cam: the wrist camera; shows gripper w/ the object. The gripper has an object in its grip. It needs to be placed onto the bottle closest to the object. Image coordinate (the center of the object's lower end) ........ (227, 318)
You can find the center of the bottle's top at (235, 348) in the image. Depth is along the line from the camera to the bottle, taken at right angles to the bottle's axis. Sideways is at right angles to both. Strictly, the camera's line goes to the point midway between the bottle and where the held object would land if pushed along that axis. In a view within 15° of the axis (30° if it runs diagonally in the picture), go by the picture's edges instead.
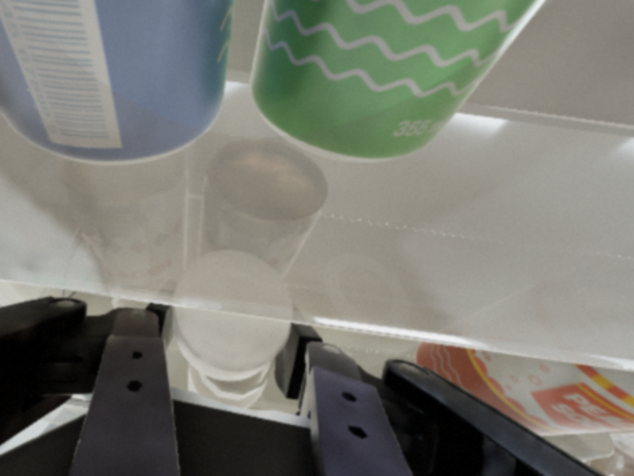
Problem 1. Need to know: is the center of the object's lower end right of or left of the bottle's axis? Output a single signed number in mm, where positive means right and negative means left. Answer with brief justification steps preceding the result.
Bottom at (227, 318), bottle at (235, 348)
Gap along the axis ≈ 31.2 mm
Pushed straight on, it lands at (219, 342)
Its miss has a component of 17.6 px left
Scale that way ≈ 2.1 px/mm
Offset = 17.6 / 2.1 = 8.4 mm
So: -8.4
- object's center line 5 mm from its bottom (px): (228, 314)
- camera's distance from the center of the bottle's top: 15.4 cm
